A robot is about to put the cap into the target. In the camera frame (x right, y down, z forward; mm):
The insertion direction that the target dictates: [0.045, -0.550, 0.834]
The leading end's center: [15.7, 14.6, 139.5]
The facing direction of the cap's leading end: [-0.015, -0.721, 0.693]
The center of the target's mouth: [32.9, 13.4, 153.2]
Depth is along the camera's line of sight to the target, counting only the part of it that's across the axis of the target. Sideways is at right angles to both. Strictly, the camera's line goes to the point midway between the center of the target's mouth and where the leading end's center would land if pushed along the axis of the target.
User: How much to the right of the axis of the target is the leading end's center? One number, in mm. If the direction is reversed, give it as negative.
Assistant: -15.0
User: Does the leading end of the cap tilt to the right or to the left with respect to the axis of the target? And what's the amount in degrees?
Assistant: 0.8° left
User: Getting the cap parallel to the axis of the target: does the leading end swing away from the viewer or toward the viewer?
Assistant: away
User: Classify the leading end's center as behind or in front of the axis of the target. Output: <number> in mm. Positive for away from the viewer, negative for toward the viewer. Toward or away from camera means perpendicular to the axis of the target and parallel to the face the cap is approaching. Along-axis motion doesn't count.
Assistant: -9.7
